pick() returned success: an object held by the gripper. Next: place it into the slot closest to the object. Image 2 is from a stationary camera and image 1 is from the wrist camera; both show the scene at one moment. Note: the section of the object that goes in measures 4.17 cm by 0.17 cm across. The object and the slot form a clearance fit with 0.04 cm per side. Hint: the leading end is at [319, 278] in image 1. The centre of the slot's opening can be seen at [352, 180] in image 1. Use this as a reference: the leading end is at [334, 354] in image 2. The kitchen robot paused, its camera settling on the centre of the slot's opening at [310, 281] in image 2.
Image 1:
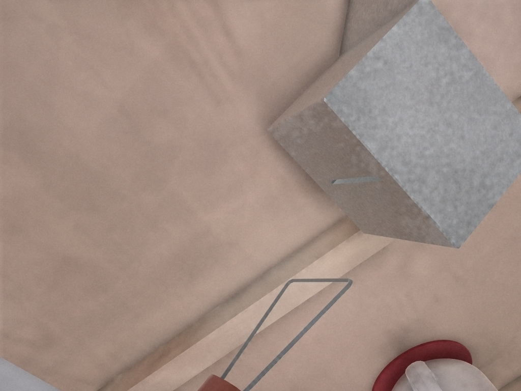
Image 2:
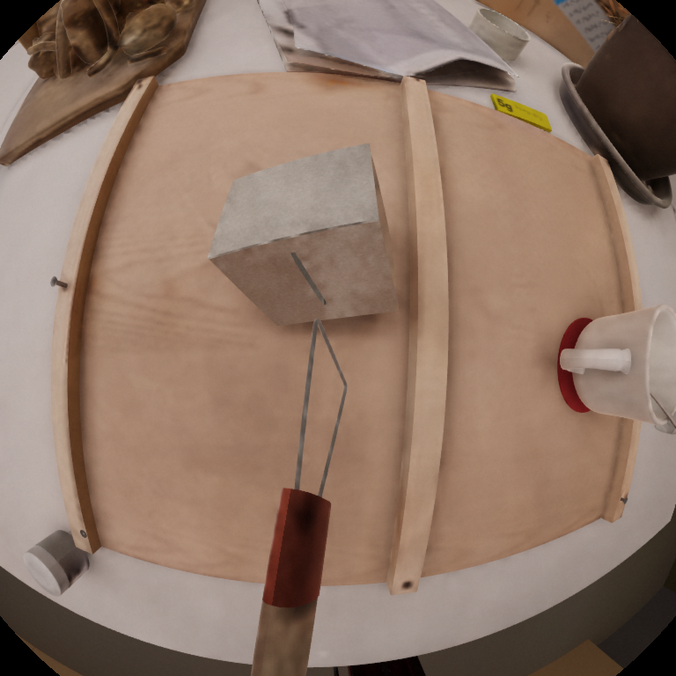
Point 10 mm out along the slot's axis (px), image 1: [335, 198]
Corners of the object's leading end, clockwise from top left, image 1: [290, 278], [352, 276], [355, 279], [292, 280]
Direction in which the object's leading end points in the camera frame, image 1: [0.62, -0.64, 0.44]
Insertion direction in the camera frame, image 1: [0.68, -0.71, 0.18]
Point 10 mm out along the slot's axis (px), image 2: [309, 301]
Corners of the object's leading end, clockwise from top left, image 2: [315, 316], [319, 316], [347, 383], [344, 383]
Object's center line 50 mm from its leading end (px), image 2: [309, 502]
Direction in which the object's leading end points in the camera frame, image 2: [0.13, -0.79, 0.60]
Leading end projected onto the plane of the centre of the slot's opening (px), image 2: [334, 266]
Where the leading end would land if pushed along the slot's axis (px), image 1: [384, 204]

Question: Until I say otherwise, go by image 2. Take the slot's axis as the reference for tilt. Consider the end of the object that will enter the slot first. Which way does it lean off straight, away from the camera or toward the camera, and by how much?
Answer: Away from the camera, 13.6°

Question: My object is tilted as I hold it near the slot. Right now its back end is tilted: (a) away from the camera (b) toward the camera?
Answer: b

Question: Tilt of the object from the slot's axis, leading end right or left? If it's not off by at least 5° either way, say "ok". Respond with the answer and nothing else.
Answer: Right

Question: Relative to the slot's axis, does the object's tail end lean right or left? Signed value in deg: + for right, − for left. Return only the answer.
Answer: -8.1

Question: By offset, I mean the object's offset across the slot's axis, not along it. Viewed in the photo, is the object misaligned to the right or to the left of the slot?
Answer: Right

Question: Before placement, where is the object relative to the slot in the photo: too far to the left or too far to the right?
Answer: It's too far to the right.

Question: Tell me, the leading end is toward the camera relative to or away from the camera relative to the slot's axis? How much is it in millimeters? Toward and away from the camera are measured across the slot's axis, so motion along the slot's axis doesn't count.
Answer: Toward, 12.0 mm

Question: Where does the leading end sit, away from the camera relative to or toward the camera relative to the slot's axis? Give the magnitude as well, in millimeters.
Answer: Toward, 12.0 mm

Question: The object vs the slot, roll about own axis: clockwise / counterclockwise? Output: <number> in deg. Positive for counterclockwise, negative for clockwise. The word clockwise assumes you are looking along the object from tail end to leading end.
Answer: -1.1

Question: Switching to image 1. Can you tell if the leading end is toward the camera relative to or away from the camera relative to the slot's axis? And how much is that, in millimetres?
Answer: Toward, 2.9 mm

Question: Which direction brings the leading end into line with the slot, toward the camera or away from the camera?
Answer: Away

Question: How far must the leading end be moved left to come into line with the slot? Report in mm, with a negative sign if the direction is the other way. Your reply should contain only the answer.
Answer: +15.3

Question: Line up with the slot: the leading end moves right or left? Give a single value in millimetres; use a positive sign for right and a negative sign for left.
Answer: -15.3
